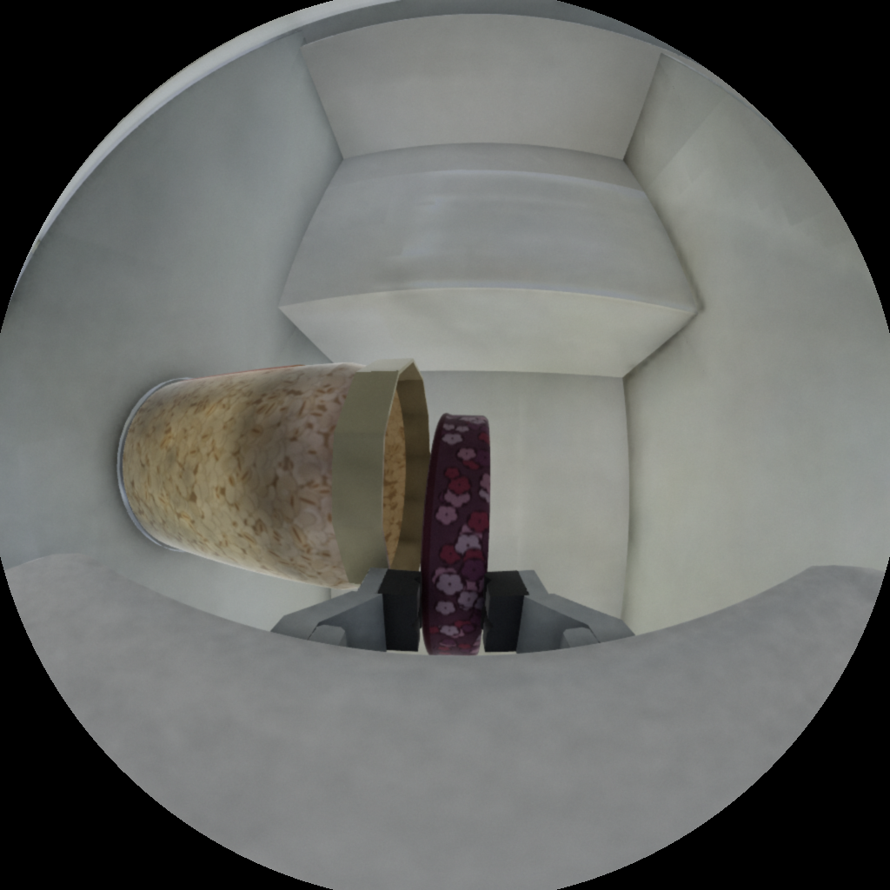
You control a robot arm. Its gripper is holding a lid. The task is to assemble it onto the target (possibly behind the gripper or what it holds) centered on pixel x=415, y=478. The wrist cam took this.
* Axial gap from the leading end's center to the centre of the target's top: 10.0 mm
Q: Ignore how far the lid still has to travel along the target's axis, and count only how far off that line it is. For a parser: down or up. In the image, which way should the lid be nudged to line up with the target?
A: up
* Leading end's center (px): [440, 534]
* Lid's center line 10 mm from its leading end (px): [463, 536]
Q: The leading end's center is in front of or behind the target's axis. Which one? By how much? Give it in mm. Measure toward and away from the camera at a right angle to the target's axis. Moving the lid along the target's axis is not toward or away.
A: 11.2 mm behind
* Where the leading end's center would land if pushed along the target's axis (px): [417, 533]
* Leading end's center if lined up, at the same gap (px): [440, 479]
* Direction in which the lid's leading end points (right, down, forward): [-0.99, -0.03, 0.10]
